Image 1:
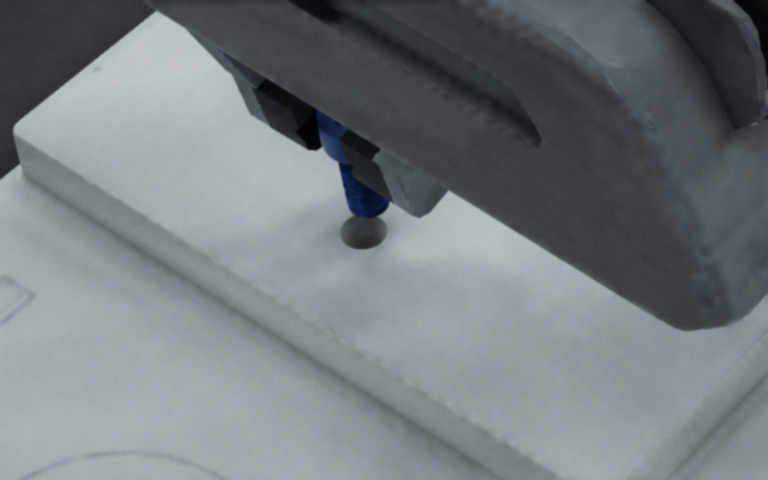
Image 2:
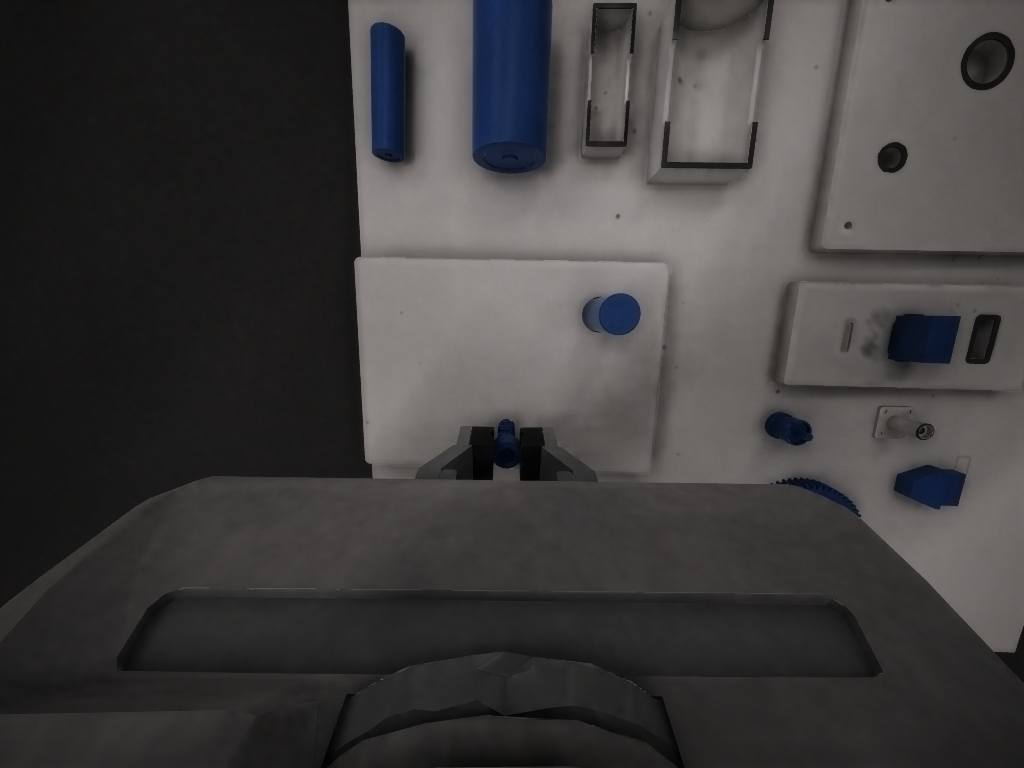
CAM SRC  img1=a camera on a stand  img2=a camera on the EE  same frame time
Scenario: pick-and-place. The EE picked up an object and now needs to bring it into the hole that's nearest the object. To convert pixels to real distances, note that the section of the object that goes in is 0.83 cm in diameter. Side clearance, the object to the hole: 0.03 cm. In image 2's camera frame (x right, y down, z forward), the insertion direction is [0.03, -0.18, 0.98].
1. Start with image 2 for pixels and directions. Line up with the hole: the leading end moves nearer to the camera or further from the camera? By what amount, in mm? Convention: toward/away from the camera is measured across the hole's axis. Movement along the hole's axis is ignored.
2.2 mm further
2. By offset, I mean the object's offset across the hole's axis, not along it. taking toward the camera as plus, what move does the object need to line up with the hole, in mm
-2.2 mm
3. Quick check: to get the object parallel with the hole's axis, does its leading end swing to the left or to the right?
Right
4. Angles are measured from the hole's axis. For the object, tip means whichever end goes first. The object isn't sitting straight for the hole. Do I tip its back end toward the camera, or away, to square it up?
Toward
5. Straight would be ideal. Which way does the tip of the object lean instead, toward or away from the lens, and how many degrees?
Toward the lens, 7°
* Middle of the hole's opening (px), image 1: (363, 231)
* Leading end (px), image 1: (369, 202)
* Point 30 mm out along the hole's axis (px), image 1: (350, 121)
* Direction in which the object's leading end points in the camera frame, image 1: [0.11, 0.56, 0.82]
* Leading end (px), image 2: (506, 427)
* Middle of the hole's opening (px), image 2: (506, 427)
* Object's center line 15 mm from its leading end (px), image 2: (506, 441)
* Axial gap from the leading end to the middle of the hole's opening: 6.4 mm
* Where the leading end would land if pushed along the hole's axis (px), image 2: (507, 423)
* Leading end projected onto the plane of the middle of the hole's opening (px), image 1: (371, 224)
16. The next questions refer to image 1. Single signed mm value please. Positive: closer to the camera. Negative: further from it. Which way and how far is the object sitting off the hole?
-1.4
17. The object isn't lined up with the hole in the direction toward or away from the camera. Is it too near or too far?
Too far
